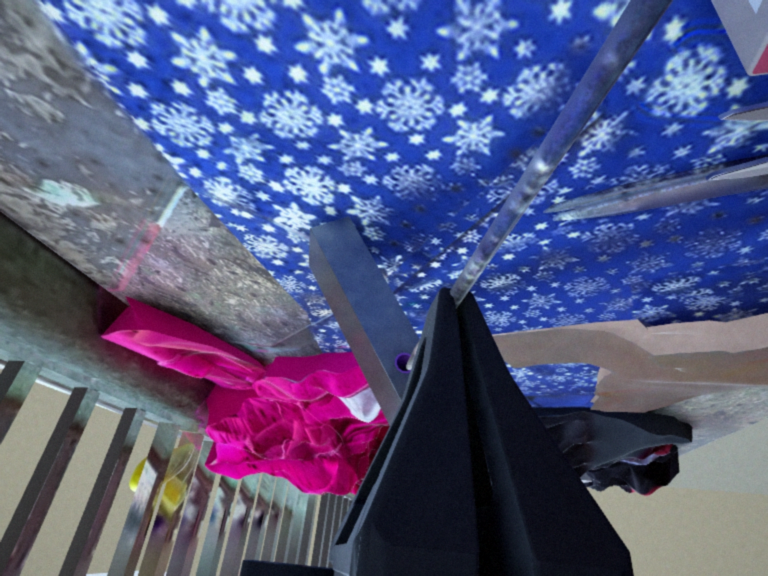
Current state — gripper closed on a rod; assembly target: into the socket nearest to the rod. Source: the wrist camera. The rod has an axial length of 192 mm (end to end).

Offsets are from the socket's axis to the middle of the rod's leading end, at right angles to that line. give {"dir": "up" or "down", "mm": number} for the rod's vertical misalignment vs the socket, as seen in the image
{"dir": "down", "mm": 7.1}
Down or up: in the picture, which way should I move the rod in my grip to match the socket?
up
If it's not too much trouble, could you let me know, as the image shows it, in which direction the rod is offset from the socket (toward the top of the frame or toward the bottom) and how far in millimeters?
Toward the bottom of the frame, 7.1 mm
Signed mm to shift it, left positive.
-1.7 mm
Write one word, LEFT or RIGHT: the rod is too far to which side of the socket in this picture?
LEFT
